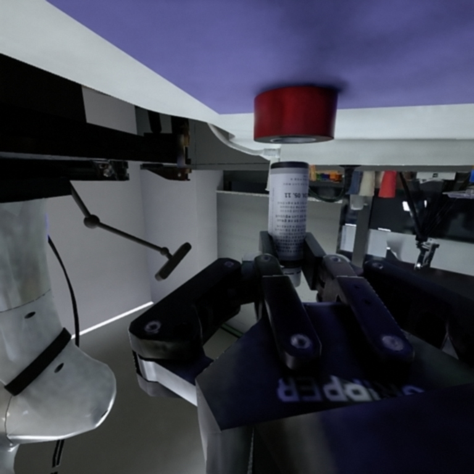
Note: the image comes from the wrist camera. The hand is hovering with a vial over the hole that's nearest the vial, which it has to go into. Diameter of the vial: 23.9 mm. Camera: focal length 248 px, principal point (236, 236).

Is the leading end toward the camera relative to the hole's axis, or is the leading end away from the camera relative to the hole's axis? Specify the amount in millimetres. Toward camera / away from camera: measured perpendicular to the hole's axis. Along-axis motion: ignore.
Unclear from this view: somewhere between 31.0 mm toward and 5.0 mm toward. I'd look again from closer, or from another side.

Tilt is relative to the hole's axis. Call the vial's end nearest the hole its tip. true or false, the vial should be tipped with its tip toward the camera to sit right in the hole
true

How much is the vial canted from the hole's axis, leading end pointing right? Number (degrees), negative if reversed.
-1
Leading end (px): (289, 163)
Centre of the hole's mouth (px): (292, 140)
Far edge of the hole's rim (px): (292, 142)
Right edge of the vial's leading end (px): (309, 162)
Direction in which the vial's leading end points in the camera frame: [0.01, -0.98, -0.18]
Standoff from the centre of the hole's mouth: 14.7 mm
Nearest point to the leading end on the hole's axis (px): (291, 163)
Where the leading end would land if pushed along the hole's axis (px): (291, 137)
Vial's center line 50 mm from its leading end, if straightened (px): (285, 240)
